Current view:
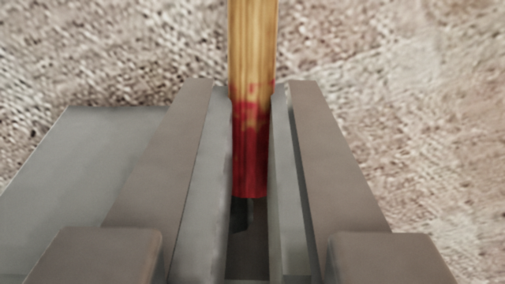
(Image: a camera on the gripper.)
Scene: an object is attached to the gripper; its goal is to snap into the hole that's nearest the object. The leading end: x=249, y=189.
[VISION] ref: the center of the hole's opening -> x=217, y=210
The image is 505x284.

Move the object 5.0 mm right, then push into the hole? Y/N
No. That move goes the wrong way. Shift the object 5.0 mm left. Then slide it straight in.
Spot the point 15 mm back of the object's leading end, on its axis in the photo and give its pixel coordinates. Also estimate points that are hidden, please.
x=251, y=106
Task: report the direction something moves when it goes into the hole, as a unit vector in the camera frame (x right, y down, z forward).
[-0.01, 0.85, 0.52]
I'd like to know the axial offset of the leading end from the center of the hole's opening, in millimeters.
2.8
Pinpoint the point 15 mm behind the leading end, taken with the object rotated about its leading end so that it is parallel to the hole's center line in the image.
x=249, y=104
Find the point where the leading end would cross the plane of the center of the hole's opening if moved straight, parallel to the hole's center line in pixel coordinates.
x=249, y=203
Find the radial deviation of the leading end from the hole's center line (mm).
5.2
